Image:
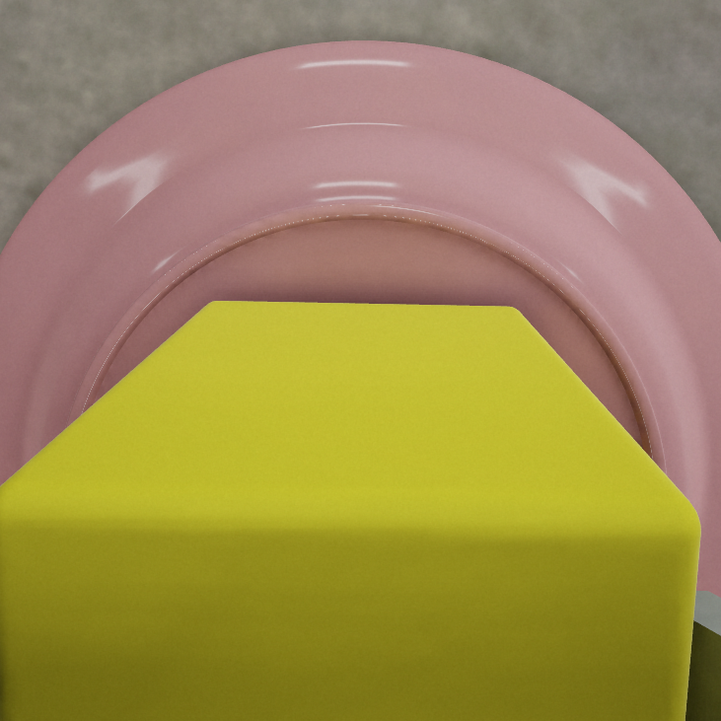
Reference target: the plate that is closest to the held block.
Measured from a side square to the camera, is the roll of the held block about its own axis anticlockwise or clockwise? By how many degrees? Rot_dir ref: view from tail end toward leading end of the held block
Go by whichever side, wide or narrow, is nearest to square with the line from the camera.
2 deg anticlockwise
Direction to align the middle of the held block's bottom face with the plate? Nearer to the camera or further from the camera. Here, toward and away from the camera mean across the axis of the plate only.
Further
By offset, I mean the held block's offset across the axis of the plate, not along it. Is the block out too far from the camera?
No
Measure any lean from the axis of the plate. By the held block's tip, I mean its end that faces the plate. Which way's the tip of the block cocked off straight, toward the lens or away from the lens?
Toward
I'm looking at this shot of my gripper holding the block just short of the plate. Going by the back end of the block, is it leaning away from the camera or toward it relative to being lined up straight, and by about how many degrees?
Away from the camera, 4°
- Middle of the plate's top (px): (362, 505)
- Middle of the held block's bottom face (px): (360, 452)
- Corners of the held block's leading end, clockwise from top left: (208, 298), (518, 304), (504, 598), (212, 591)
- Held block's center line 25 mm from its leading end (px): (355, 538)
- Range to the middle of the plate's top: 13.1 cm
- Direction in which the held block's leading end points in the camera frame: [0.01, -0.11, 0.99]
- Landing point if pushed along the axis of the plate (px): (361, 441)
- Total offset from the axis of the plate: 13.1 mm
